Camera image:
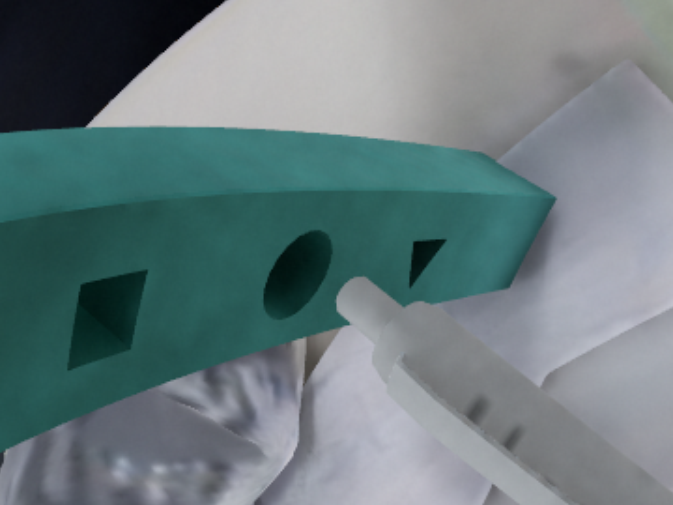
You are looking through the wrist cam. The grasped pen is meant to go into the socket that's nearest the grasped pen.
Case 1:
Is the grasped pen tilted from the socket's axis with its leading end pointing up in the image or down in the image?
up
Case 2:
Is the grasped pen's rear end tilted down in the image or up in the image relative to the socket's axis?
down
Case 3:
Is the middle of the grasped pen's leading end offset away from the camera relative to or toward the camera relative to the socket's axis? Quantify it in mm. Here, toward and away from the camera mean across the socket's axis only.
0.6 mm toward
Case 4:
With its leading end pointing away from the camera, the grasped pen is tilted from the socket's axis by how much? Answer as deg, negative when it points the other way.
-1.3
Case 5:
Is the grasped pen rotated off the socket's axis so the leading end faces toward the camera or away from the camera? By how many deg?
1.3 degrees toward
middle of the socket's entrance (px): [298, 275]
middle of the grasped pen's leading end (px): [348, 291]
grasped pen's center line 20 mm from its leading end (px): [467, 389]
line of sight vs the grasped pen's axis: 60.8 degrees
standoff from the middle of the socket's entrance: 8.1 mm
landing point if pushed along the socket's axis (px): [303, 262]
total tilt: 5.4 degrees
